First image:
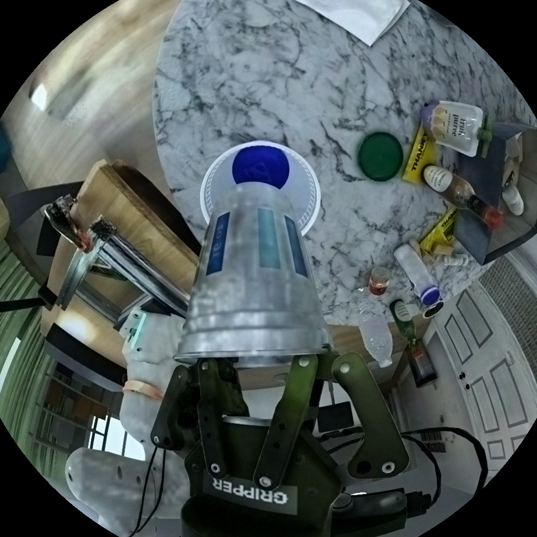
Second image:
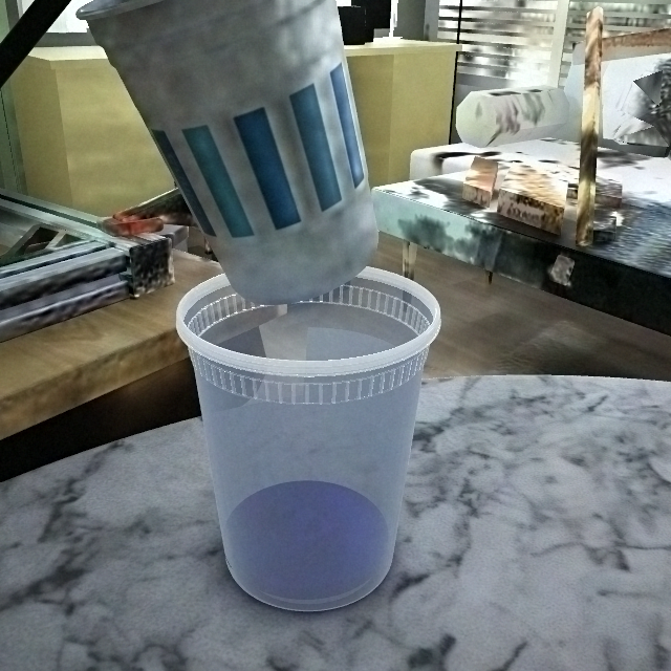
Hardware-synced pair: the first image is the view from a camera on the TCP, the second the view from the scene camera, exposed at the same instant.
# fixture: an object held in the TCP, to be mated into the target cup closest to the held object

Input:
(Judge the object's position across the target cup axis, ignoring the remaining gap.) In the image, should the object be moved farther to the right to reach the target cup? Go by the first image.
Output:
Yes
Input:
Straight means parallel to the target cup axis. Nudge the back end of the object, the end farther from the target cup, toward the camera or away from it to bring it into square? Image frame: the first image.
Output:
Toward the camera
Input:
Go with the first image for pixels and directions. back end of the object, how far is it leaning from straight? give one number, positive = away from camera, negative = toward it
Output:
+18°
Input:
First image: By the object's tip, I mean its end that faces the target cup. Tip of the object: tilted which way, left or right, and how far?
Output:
3° to the left
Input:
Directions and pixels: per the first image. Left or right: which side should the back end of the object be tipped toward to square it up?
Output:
Left
